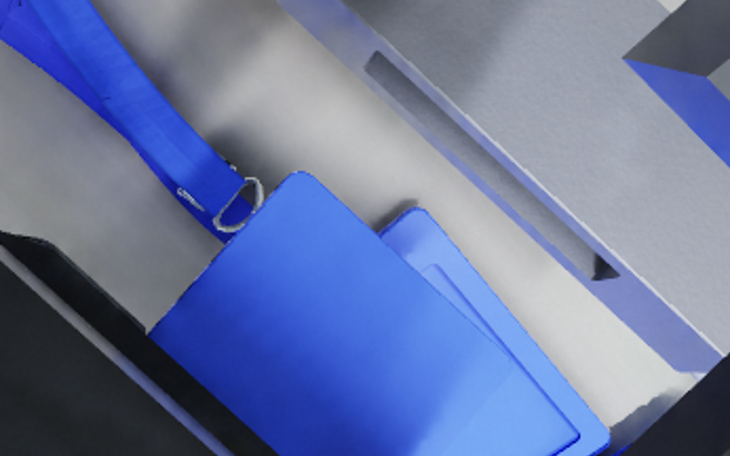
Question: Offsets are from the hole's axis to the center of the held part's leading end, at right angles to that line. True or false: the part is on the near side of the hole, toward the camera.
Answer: False
